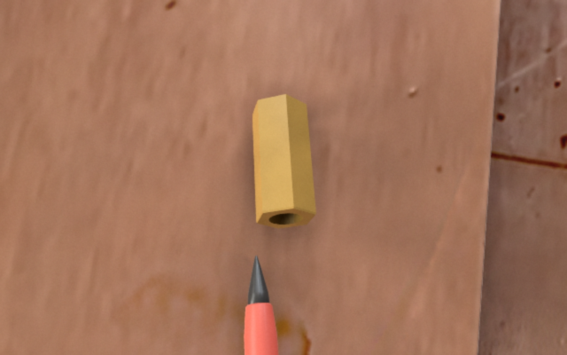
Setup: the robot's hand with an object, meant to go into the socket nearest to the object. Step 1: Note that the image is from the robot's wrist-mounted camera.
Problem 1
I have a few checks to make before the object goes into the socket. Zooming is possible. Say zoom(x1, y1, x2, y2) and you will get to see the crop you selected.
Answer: zoom(170, 145, 380, 355)
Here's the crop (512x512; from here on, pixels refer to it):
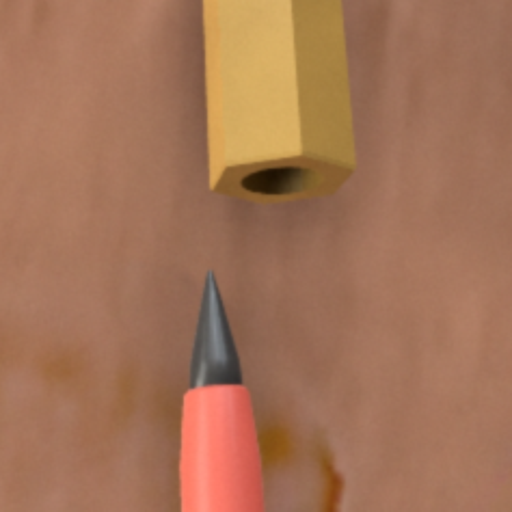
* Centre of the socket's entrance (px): x=282, y=181
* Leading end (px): x=209, y=271
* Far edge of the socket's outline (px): x=281, y=194
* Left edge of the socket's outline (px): x=240, y=183
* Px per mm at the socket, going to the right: 8.5
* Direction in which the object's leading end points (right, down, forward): [-0.08, -0.92, 0.39]
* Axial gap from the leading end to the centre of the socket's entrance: 9.4 mm
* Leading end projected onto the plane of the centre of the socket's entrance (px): x=207, y=194

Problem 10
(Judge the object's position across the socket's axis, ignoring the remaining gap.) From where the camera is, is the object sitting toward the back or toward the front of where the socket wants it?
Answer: back

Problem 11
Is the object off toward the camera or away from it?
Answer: away
